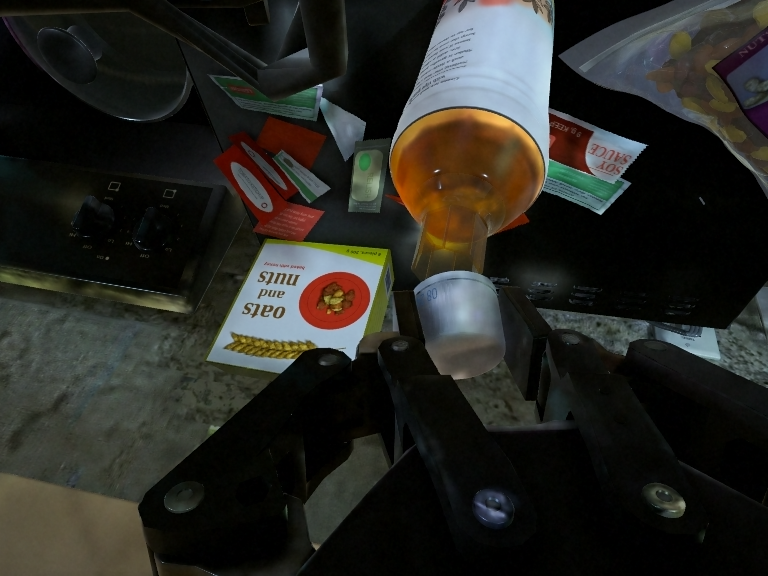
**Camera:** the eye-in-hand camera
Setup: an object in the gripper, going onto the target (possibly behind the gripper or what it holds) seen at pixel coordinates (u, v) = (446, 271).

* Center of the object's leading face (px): (452, 299)
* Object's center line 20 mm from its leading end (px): (459, 346)
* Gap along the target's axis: 0.79 cm
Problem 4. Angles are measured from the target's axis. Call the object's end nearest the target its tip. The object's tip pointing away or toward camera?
away
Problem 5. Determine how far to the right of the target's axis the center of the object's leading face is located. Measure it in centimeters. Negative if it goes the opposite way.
0.39
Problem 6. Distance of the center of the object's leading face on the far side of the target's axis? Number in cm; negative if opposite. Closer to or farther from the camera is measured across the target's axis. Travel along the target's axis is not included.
0.54
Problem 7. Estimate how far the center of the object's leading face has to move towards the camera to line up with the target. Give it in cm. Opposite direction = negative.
0.54
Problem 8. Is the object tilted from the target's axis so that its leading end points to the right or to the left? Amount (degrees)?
Left, 12°
